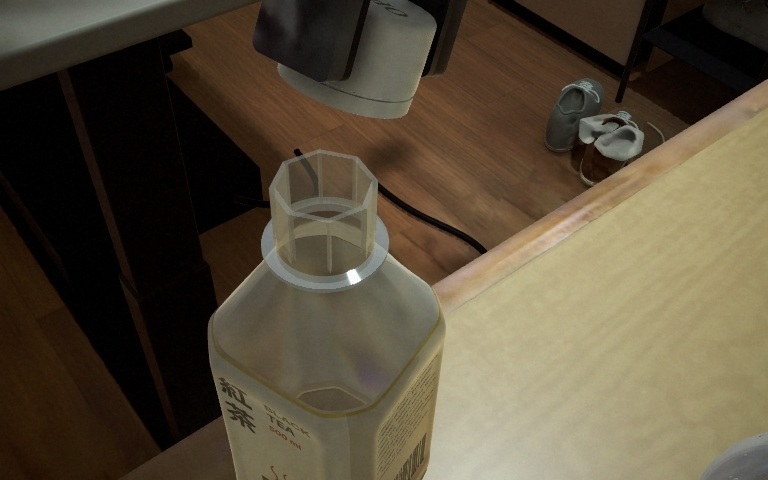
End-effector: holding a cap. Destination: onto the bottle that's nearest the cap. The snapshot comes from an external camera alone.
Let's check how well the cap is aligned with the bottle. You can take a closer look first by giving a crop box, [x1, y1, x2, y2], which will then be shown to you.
[160, 0, 530, 370]
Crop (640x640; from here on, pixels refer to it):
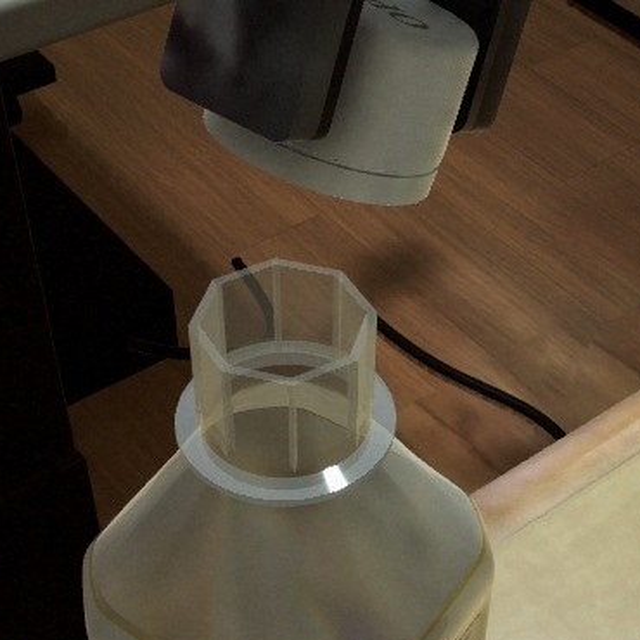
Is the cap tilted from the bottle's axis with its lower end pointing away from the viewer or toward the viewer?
Toward
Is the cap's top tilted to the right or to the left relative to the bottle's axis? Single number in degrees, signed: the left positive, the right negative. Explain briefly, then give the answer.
Lower end at (317, 153)
20 mm back along its center line: (366, 5)
If it were straight, that would be at (317, 15)
The difference has a component of 50.8 px to the right
At about 8.2 px/mm, that's 50.8 / 8.2 = 6.2 mm
Its top leans asin(6.2 / 20) = 18° that way, so its lower end points to the left
Final answer: -18
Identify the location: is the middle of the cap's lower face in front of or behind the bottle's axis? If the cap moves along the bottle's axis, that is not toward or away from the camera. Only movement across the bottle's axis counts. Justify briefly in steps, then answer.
Lower end at (317, 153), bottle at (283, 318)
Gap along the axis ≈ 21.0 mm
Pushed straight on, it lands at (317, 275)
Its miss has a component of 42.8 px away from the viewer
Scale that way ≈ 4.78 px/mm
Offset = 42.8 / 4.78 = 9.0 mm
Final answer: Behind
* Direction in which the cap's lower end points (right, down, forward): [-0.33, 0.83, 0.46]
